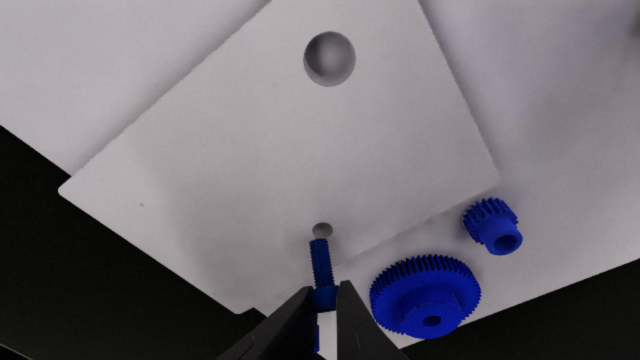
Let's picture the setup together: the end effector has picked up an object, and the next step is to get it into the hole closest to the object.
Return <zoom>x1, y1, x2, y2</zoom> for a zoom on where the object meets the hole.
<zoom>250, 190, 370, 310</zoom>
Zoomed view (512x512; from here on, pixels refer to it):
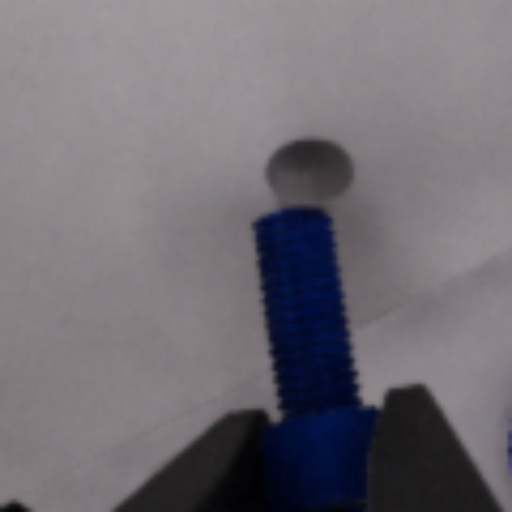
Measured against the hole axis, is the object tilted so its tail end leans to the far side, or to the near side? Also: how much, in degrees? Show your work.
If it were straight, the object would be seen about 44° from end-on
It's seen about 72° from end-on
Its tail end leans 72 - 44 = 28° to the far side, so its leading end points to the near side
Answer: Far side, 28 degrees
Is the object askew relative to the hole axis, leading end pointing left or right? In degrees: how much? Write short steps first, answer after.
Leading end at (292, 220)
20 mm back along its center line: (323, 421)
If it were straight, that would be at (296, 378)
The difference has a component of 25.6 px right
At about 10.82 px/mm, that's 25.6 / 10.82 = 2.4 mm
Its tail end leans asin(2.4 / 20) = 7° that way, so its leading end points left
Answer: Left, 7 degrees
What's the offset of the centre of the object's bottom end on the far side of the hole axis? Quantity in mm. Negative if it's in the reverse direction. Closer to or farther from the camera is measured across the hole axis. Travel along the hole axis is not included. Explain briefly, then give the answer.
Leading end at (292, 220), hole at (309, 174)
Gap along the axis ≈ 6.6 mm
Pushed straight in, it lands at (290, 176)
Its miss has a component of 1.5 px to the far side
Scale that way ≈ 7.03 px/mm
Offset = 1.5 / 7.03 = 0.2 mm
Answer: 0.2
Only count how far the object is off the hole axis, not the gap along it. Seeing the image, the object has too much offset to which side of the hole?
The left
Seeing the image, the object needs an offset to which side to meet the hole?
The right
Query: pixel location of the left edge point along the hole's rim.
(266, 175)
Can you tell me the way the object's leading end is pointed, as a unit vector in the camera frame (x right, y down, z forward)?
[-0.15, -0.86, 0.49]
